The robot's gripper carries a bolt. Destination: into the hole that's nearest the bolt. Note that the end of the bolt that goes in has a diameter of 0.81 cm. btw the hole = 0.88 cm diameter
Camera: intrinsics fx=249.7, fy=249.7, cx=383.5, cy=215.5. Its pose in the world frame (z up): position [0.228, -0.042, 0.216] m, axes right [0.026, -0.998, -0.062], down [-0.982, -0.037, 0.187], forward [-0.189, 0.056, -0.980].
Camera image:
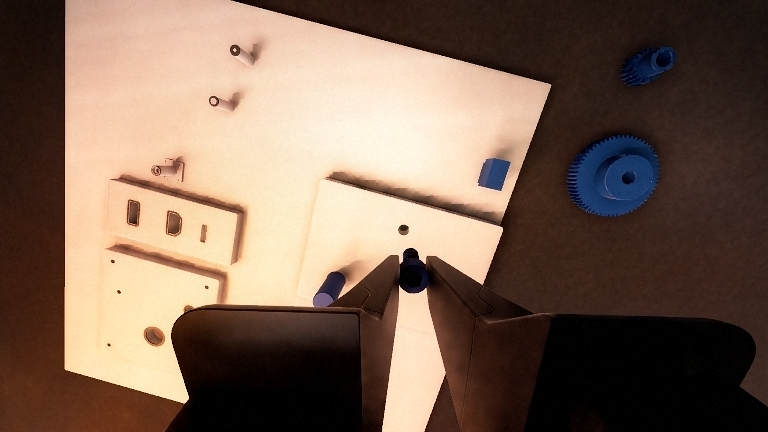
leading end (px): [410, 255]
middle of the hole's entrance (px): [403, 229]
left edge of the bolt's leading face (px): [402, 254]
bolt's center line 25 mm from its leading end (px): [413, 276]
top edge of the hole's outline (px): [403, 224]
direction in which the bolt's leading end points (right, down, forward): [0.06, -0.19, 0.98]
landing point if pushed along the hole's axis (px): [406, 223]
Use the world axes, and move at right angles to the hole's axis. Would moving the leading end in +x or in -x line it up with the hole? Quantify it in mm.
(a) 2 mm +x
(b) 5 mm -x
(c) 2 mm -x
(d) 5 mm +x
b
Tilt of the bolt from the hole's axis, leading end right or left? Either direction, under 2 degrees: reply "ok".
ok
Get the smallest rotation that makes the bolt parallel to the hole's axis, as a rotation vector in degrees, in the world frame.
[0, 0, 0]
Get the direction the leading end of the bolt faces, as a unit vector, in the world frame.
[0.01, 0.00, -1.00]
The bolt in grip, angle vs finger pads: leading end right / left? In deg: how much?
right, 1 degree
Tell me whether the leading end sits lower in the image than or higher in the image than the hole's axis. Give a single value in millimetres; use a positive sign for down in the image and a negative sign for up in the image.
-5
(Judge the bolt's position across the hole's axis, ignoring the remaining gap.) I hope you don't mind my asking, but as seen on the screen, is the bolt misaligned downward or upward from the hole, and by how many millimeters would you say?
Upward, 5 mm
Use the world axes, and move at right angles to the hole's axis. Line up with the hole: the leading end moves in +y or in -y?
+y
